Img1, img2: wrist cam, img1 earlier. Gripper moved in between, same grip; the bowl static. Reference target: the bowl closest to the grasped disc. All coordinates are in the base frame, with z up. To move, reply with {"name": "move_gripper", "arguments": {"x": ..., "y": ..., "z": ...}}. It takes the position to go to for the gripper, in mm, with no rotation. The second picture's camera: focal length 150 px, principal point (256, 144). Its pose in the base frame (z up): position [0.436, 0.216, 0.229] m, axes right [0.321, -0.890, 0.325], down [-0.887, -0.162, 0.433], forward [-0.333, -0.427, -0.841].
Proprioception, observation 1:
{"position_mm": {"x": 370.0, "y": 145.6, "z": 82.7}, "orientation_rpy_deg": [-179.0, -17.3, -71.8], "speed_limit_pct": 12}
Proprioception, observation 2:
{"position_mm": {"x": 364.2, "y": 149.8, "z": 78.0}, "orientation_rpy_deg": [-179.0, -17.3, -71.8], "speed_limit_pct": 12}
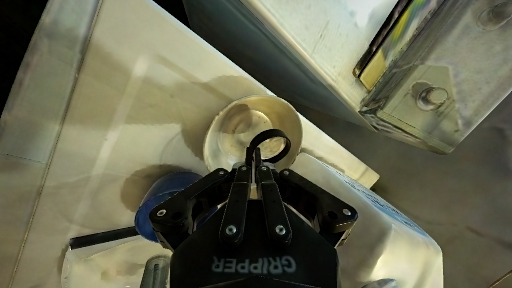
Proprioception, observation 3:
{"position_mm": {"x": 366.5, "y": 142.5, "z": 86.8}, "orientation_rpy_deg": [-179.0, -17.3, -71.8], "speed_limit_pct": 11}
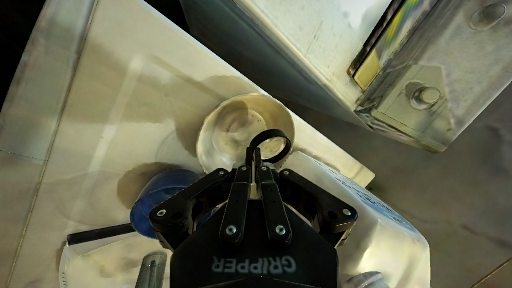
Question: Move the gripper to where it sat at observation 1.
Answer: {"name": "move_gripper", "arguments": {"x": 370.0, "y": 145.6, "z": 82.7}}
